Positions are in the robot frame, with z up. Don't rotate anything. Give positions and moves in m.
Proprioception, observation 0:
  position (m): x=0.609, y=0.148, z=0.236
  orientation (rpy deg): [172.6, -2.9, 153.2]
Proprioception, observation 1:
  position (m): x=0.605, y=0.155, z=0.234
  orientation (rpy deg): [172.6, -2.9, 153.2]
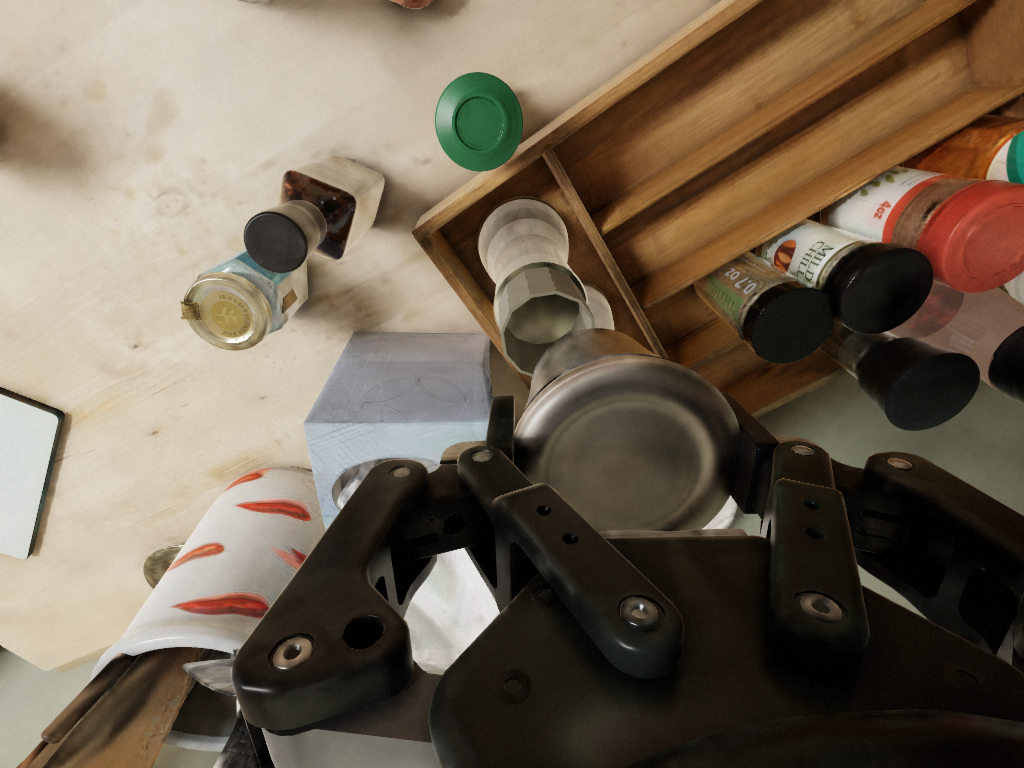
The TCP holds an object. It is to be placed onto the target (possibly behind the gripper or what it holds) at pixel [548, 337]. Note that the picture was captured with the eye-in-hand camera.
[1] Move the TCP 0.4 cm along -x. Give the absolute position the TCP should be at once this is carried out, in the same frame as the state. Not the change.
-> x=0.601, y=0.155, z=0.234
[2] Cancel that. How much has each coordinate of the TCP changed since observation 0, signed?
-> x=-0.004, y=0.007, z=-0.002
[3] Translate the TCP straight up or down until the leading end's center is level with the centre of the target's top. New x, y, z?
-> x=0.605, y=0.155, z=0.199
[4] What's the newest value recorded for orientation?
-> [172.6, -2.9, 153.2]
